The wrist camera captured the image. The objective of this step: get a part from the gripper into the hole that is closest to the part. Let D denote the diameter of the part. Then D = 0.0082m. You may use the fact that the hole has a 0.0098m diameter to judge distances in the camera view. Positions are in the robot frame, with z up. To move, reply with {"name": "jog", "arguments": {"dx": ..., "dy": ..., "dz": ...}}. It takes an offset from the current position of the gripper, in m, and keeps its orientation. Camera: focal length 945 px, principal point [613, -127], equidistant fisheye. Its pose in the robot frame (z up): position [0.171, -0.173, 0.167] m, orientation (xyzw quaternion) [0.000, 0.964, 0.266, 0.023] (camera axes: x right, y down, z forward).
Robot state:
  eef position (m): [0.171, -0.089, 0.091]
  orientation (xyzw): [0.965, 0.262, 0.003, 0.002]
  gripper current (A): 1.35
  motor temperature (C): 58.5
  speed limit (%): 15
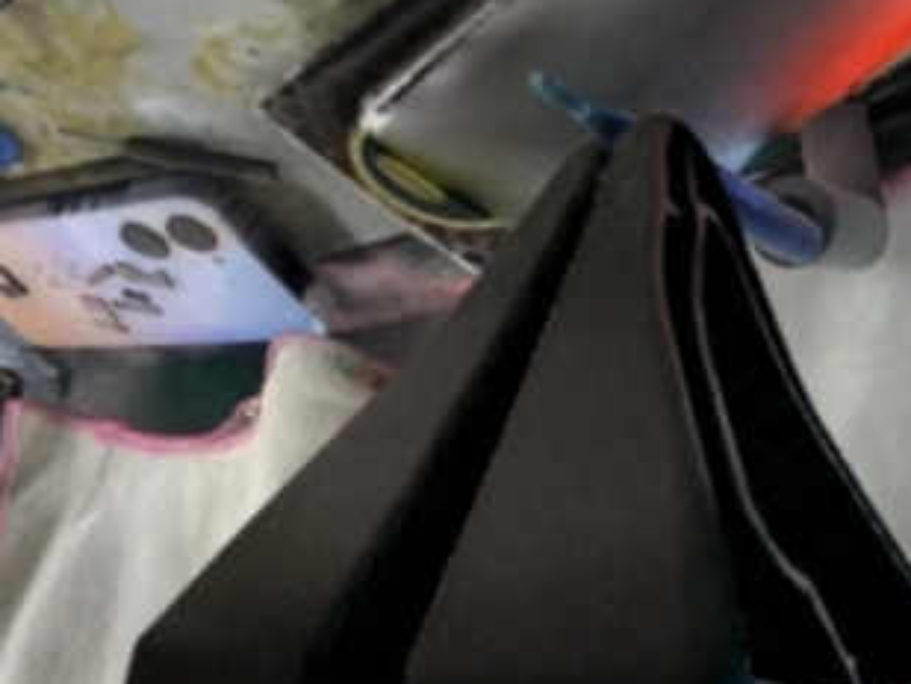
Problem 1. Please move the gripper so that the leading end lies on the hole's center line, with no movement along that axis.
{"name": "jog", "arguments": {"dx": 0.002, "dy": -0.001, "dz": -0.004}}
